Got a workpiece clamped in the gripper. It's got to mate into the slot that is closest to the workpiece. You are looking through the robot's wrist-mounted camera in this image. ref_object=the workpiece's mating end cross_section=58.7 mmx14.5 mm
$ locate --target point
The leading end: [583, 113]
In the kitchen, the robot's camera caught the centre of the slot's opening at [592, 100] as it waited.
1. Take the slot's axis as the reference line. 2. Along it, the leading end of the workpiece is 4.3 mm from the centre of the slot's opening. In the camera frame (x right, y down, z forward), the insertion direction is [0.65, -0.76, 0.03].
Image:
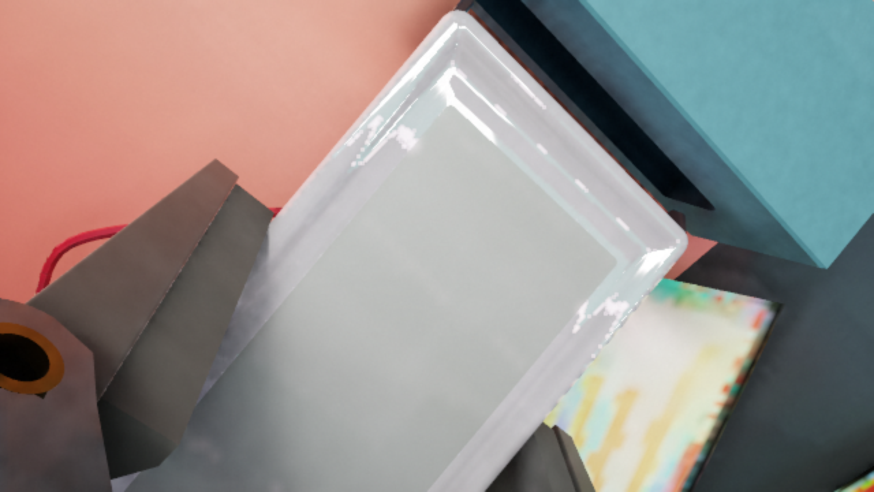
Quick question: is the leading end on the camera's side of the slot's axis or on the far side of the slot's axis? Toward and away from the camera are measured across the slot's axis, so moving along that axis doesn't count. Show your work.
Leading end at [583, 113], slot at [592, 100]
Gap along the axis ≈ 4.3 mm
Pushed straight in, it lands at [599, 95]
Its miss has a component of 8.9 px towards the camera
Scale that way ≈ 1.99 px/mm
Offset = 8.9 / 1.99 = 4.5 mm
So: camera's side
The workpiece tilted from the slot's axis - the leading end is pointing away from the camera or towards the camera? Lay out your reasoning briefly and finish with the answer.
If it were straight, the workpiece would be seen about 72° from end-on
It's seen about 74° from end-on
Its tail end leans 74 - 72 = 2° away from the camera, so its leading end points towards the camera
So: towards
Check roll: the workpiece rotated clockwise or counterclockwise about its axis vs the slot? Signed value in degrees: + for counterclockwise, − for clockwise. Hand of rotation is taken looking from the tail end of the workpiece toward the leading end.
-1
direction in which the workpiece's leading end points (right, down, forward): [0.64, -0.77, 0.01]
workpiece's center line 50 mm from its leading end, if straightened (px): [395, 336]
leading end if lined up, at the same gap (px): [576, 118]
